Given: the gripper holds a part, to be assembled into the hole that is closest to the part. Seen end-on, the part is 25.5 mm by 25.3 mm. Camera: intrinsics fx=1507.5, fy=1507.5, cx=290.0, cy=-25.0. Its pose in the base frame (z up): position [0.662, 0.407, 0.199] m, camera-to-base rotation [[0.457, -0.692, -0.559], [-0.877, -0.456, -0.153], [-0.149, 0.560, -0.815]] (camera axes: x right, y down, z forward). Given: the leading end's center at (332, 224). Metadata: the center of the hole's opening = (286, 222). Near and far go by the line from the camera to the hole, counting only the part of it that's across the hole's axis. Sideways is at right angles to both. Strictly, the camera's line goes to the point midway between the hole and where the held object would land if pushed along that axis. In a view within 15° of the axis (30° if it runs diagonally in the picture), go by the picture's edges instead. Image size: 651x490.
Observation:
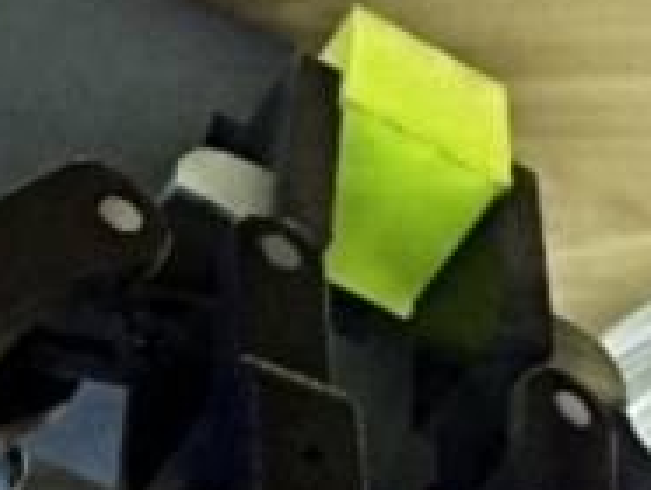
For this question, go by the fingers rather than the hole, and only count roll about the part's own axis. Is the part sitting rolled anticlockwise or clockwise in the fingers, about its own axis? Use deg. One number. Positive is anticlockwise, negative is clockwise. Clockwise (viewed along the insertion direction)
-2

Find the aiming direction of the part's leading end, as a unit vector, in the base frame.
[-0.99, 0.02, 0.15]

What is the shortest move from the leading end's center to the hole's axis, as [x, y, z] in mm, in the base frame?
[0.0, 5.2, -1.7]

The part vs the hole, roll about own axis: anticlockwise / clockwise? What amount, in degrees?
0°

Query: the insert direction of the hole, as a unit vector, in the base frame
[-1.00, 0.00, 0.00]

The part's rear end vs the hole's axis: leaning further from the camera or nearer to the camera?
further

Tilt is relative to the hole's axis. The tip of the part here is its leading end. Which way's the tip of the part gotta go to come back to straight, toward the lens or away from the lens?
Away

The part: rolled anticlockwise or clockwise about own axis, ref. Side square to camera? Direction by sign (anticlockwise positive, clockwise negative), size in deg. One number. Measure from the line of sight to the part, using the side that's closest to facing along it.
17

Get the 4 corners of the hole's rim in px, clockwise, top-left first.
(214, 110), (387, 197), (364, 346), (170, 251)

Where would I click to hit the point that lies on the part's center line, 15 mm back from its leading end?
(387, 150)

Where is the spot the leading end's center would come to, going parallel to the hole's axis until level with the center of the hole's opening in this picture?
(315, 246)

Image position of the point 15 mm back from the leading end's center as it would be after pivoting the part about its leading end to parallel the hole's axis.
(384, 159)
